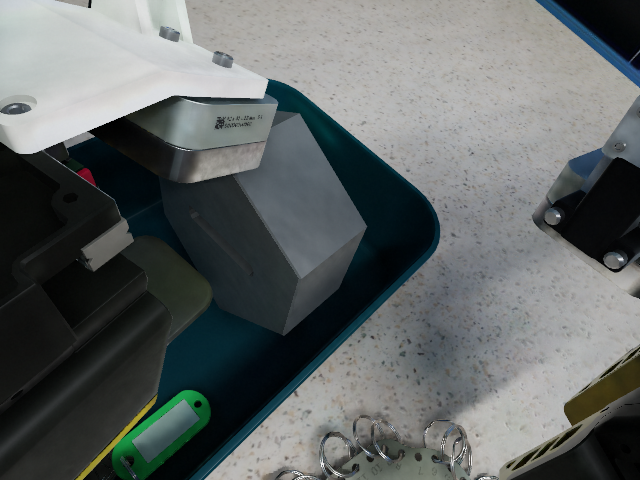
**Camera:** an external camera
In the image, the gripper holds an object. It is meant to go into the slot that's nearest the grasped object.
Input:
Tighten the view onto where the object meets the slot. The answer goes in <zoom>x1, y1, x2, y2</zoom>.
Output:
<zoom>100, 170, 260, 330</zoom>
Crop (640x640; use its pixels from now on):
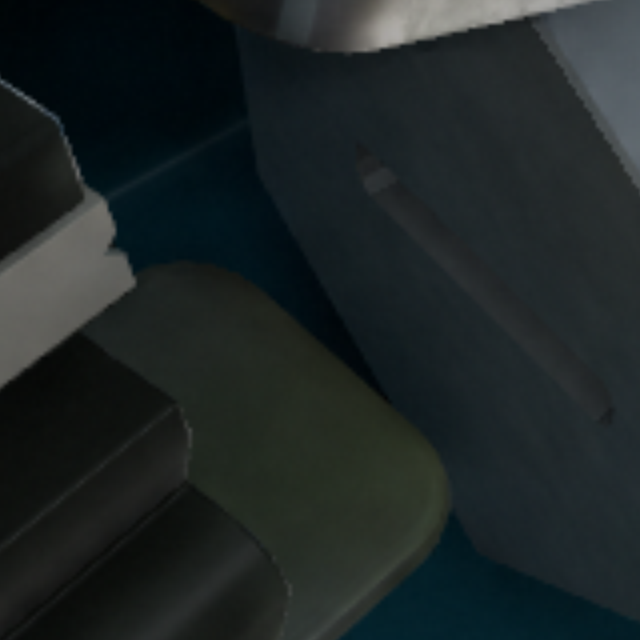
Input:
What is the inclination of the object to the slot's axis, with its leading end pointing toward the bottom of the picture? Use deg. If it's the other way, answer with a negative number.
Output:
-5
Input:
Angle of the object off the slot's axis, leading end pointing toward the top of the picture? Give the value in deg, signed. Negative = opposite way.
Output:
5
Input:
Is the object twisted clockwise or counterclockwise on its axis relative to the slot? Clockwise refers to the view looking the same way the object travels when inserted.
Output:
clockwise
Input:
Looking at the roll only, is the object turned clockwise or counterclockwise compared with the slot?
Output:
clockwise
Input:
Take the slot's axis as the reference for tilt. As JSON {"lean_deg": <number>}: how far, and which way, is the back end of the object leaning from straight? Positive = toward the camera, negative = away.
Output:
{"lean_deg": 9}
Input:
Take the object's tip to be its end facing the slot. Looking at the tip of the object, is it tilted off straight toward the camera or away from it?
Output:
Away
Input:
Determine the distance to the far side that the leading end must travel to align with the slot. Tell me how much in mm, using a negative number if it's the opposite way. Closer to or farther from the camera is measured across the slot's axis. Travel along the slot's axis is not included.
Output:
0.1
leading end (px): x=341, y=367
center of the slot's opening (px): x=479, y=282
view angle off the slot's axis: 69°
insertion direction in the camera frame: [0.68, -0.51, 0.53]
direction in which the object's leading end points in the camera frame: [0.55, -0.54, 0.64]
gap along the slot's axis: 18.7 mm
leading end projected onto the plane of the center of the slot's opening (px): x=478, y=279
